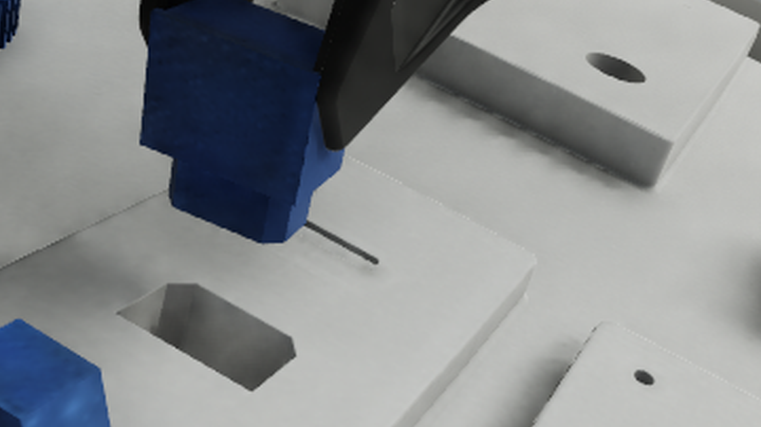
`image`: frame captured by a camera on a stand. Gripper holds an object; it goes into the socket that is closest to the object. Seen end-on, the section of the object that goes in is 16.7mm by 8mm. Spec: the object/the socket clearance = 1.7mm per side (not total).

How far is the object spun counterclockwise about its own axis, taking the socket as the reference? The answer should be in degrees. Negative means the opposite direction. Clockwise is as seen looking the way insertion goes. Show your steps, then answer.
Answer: Across its leading end, its midline runs from [176, 188] to [291, 237]
Matched to the socket, that would run from [180, 186] to [288, 239]
So it's rolled about 5° counterclockwise
Answer: 5
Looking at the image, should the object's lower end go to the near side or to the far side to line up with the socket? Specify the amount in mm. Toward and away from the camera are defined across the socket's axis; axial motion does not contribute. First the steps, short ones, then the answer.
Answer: Leading end at [233, 212], socket at [214, 329]
Gap along the axis ≈ 11.6 mm
Pushed straight in, it lands at [216, 283]
Its miss has a component of 45.4 px to the far side
Scale that way ≈ 4.89 px/mm
Offset = 45.4 / 4.89 = 9.3 mm
Answer: 9.3 mm to the near side
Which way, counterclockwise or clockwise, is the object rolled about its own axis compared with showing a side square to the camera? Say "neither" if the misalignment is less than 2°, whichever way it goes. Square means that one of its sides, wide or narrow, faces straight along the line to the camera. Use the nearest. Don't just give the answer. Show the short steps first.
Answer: Across its leading end, its midline runs from [176, 188] to [291, 237]
Square to the camera, that would run from [164, 203] to [299, 221]
So it's rolled about 27° clockwise
Answer: clockwise
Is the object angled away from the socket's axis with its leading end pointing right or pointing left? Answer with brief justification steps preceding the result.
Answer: Leading end at [233, 212]
20 mm back along its center line: [255, 73]
If it were straight, that would be at [266, 74]
The difference has a component of 11.2 px left
At about 8.86 px/mm, that's 11.2 / 8.86 = 1.3 mm
Its rear end leans asin(1.3 / 20) = 4° that way, so its leading end points right
Answer: right
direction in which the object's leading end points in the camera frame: [-0.28, 0.84, 0.47]
